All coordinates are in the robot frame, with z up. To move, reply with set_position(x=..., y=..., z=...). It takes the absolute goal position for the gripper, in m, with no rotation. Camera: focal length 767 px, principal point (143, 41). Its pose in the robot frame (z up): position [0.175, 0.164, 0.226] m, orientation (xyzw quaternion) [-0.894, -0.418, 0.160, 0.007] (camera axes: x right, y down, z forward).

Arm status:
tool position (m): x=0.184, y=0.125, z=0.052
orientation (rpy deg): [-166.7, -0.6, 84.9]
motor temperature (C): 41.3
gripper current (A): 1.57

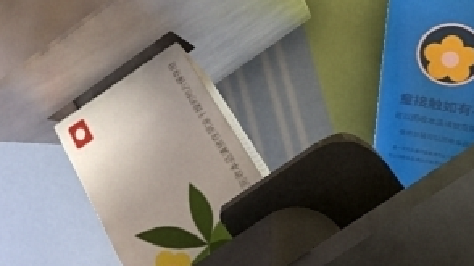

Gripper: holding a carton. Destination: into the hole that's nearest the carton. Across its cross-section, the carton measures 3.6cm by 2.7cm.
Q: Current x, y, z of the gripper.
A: x=0.184, y=0.125, z=0.052
